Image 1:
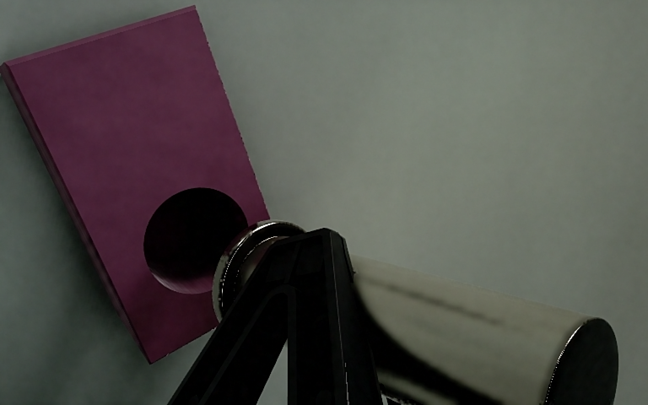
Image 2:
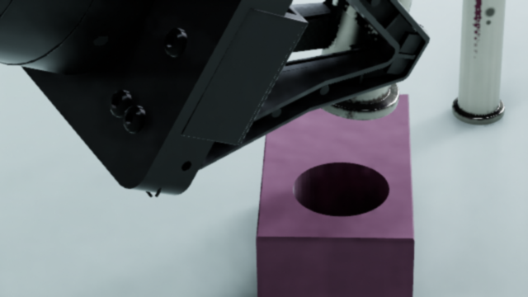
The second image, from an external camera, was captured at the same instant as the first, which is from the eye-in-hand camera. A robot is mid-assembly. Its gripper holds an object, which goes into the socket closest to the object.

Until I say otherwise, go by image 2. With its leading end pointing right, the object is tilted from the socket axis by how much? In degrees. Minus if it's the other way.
-11
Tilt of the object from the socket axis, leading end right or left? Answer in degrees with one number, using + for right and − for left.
-11
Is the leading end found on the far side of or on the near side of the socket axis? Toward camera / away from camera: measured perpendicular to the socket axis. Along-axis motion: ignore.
Near side
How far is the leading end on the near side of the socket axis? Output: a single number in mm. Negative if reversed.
2.5
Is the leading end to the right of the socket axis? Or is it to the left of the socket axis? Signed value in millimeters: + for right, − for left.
2.4
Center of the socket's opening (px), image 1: (198, 241)
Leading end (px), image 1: (266, 281)
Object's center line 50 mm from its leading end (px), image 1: (479, 360)
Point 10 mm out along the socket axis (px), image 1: (213, 250)
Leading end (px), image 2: (350, 93)
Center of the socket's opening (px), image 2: (341, 188)
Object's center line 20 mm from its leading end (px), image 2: (365, 30)
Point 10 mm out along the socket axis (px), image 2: (341, 158)
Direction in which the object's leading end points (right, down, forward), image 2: [-0.16, 0.80, 0.57]
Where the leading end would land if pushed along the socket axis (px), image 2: (349, 193)
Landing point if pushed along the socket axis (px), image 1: (211, 245)
